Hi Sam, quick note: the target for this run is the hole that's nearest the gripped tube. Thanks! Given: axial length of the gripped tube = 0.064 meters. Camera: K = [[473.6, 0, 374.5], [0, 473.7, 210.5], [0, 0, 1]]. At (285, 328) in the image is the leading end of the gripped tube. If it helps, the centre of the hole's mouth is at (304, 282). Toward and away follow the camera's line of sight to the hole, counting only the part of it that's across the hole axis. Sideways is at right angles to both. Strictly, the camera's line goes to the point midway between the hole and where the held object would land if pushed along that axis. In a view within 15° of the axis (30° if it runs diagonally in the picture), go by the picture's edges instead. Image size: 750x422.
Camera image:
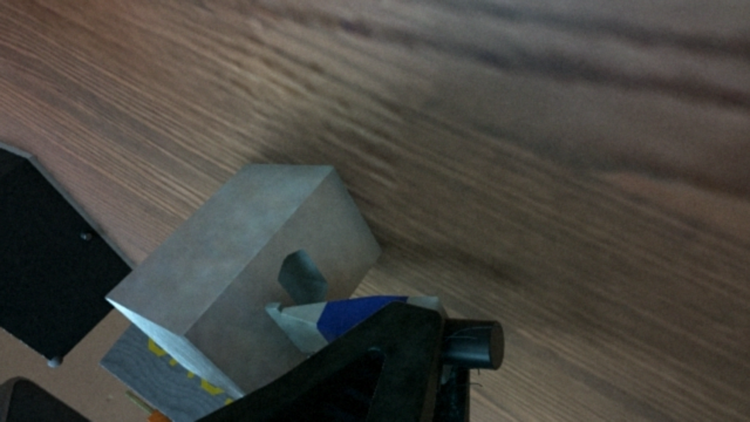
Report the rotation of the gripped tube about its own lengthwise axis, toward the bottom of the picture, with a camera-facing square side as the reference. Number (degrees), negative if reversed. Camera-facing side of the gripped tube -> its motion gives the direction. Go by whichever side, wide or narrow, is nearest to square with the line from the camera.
-32
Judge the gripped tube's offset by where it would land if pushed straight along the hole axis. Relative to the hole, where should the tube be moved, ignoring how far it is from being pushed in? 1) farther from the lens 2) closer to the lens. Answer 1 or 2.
1
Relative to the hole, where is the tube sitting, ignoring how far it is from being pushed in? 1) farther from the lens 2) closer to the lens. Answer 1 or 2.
2
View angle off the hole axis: 42°
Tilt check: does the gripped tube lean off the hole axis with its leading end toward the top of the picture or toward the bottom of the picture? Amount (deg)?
Down, 11°
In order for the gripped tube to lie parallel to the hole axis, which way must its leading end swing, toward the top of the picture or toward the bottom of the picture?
Up
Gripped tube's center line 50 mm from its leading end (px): (440, 340)
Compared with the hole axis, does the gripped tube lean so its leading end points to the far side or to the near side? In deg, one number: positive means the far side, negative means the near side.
-5
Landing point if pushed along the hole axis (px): (280, 326)
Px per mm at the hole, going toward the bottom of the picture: 3.3
